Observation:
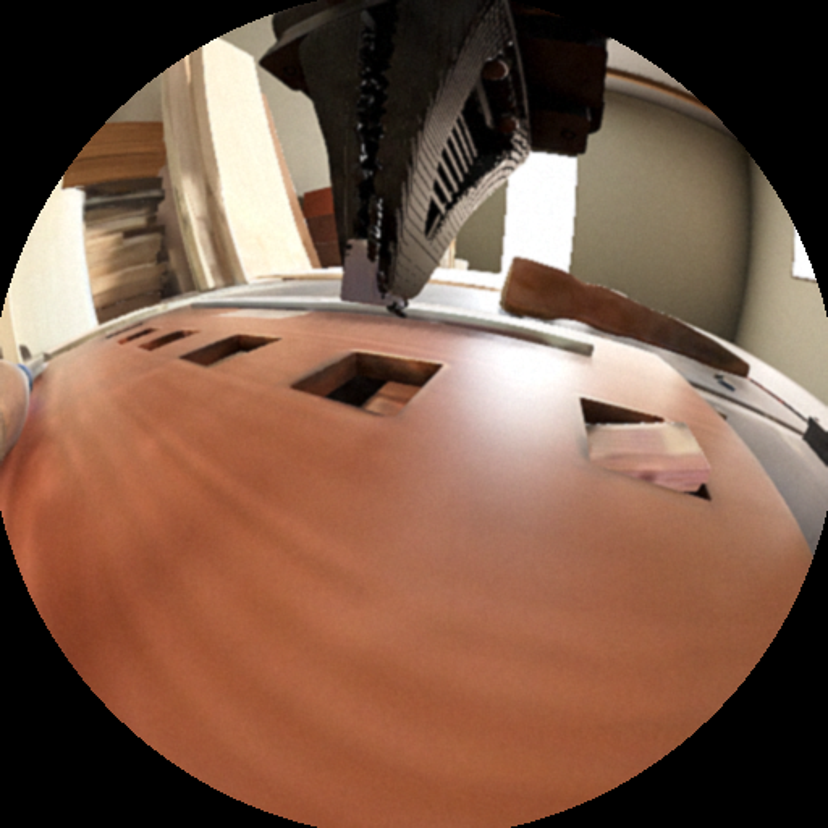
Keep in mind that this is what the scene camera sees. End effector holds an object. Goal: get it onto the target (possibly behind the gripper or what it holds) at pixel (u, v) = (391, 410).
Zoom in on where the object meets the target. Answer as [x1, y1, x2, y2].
[140, 200, 520, 580]
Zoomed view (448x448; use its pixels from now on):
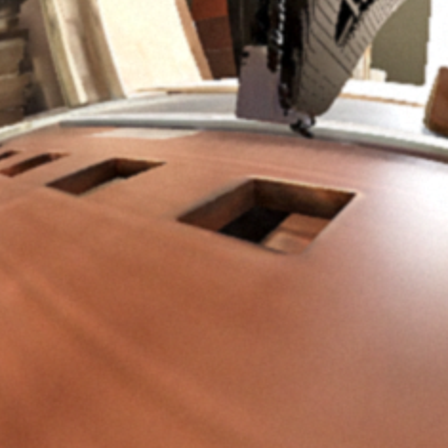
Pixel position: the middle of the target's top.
(295, 247)
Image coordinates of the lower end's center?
(277, 123)
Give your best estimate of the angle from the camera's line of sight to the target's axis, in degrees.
61
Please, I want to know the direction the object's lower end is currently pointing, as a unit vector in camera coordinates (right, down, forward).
[-0.13, 0.94, 0.32]
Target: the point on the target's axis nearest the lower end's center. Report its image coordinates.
(298, 118)
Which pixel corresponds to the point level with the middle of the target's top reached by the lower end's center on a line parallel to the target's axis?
(278, 262)
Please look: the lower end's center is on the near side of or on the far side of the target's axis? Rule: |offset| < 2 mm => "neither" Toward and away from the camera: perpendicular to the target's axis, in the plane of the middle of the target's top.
near side
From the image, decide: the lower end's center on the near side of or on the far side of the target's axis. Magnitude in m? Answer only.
0.0066 m to the near side
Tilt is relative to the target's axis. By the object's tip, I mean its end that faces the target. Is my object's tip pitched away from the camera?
No.
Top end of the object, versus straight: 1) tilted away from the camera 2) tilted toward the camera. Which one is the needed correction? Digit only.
2
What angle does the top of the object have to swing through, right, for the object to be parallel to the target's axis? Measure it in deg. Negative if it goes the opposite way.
-6
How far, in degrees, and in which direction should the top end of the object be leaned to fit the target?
6° to the left
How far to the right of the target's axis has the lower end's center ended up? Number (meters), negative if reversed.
-0.0039
